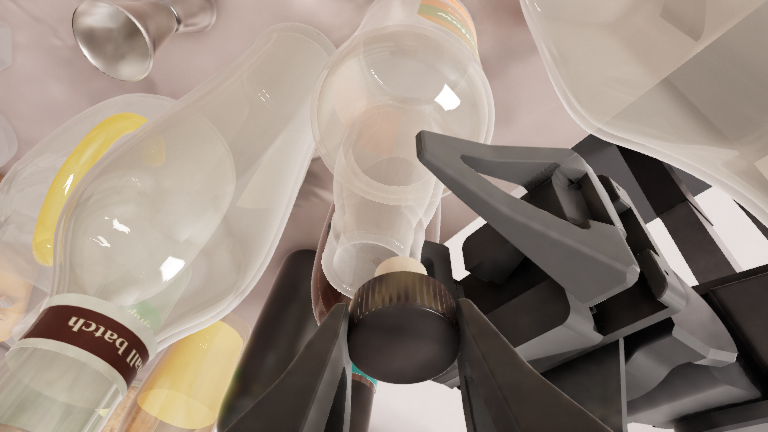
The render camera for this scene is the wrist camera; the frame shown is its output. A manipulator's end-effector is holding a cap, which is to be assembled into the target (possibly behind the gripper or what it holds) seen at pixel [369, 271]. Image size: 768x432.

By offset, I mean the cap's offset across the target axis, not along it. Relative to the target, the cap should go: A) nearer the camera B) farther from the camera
B
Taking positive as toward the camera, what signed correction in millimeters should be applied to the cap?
-3.5 mm
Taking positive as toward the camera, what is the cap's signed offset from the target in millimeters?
+3.5 mm
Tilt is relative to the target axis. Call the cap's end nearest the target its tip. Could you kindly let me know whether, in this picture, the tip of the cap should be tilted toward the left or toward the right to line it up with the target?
The tip should be tilted toward the right.
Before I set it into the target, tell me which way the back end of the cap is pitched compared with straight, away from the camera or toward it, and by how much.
Toward the camera by 8.1°
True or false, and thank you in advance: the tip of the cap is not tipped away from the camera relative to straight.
False
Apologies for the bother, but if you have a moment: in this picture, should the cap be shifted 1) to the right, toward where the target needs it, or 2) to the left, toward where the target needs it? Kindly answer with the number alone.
2
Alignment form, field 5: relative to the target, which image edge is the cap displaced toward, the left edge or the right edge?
Right edge
